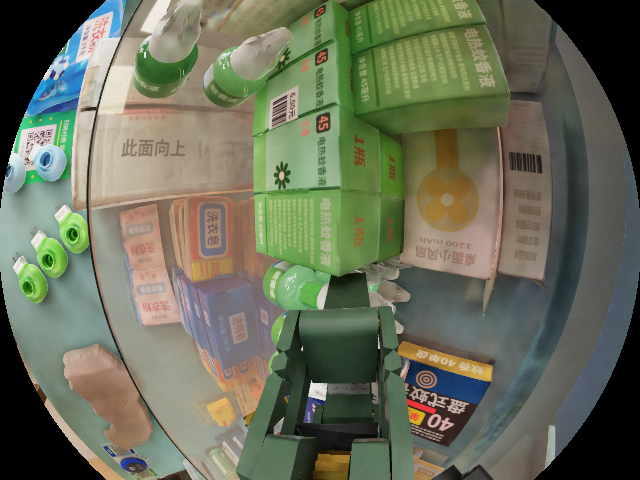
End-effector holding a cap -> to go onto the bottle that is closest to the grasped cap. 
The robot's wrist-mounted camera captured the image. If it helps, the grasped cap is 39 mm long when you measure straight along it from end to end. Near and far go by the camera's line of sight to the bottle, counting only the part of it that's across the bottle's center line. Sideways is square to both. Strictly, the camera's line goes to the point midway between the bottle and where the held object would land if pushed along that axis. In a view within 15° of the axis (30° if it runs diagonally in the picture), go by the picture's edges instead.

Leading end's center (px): (332, 296)
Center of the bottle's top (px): (323, 299)
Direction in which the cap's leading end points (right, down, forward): [-0.58, -0.18, 0.79]
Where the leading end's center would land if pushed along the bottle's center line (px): (325, 294)

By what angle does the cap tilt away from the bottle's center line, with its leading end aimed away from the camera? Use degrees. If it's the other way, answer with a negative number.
8

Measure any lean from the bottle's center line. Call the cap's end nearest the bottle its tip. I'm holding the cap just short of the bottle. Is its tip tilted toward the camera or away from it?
Away from the camera.

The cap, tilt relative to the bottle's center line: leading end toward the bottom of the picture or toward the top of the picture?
Up

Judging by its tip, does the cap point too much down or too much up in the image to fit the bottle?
up
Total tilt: 12°
